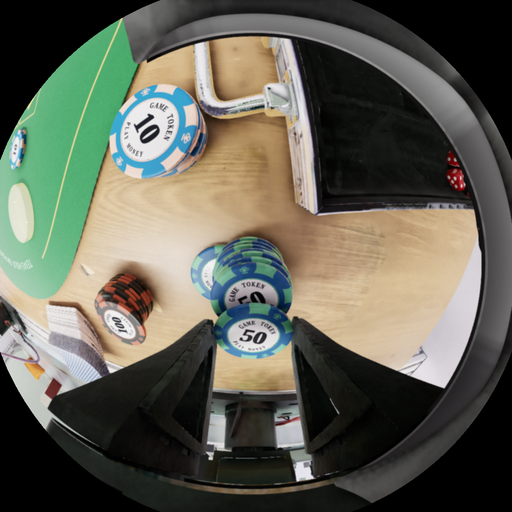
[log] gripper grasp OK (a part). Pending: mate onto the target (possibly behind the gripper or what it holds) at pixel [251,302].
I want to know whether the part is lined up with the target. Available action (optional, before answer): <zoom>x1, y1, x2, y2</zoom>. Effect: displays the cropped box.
<zoom>150, 230, 320, 400</zoom>
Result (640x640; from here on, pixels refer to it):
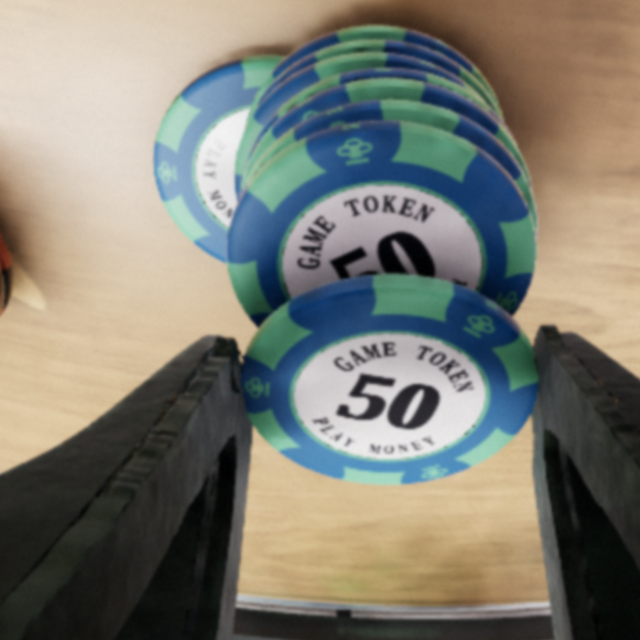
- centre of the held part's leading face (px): (389, 385)
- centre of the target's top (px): (382, 272)
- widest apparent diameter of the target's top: 314 px
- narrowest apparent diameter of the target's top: 247 px
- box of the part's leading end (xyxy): [243, 270, 535, 470]
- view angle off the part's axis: 47°
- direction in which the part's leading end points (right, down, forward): [-0.03, -0.40, 0.92]
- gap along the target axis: 4 mm
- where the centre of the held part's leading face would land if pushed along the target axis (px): (388, 363)
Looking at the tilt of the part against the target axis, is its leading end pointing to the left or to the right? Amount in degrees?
1° right
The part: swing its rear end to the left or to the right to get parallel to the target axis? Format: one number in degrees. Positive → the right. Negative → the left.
1
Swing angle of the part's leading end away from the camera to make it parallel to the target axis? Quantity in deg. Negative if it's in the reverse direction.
-1
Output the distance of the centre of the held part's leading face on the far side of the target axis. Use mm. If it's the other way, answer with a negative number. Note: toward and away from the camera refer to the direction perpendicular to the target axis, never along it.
17
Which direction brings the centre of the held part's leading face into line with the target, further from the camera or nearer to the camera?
nearer
